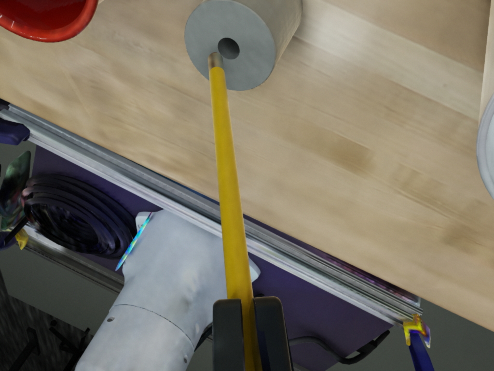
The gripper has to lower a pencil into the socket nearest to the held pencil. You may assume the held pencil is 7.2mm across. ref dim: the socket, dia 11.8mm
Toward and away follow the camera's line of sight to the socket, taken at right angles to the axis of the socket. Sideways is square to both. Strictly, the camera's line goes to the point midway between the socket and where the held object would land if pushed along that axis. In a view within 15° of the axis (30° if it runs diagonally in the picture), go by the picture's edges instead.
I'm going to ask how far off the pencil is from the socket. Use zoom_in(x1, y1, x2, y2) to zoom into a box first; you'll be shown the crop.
zoom_in(160, 10, 260, 110)
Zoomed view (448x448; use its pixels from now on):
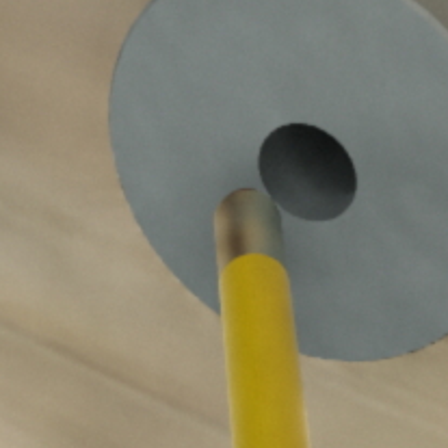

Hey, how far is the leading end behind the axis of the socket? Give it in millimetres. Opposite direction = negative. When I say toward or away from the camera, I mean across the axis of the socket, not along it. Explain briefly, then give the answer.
Leading end at (246, 211), socket at (307, 173)
Gap along the axis ≈ 13.2 mm
Pushed straight in, it lands at (291, 153)
Its miss has a component of 4.3 px toward the viewer
Scale that way ≈ 7.47 px/mm
Offset = 4.3 / 7.47 = 0.6 mm
=> -0.6

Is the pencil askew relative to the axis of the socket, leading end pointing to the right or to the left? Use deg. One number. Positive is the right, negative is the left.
-20

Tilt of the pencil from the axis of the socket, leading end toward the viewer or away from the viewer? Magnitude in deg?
away, 16 degrees
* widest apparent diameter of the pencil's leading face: 57 px
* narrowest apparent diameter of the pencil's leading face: 52 px
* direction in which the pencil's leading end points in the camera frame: [-0.10, -0.70, 0.70]
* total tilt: 25 degrees
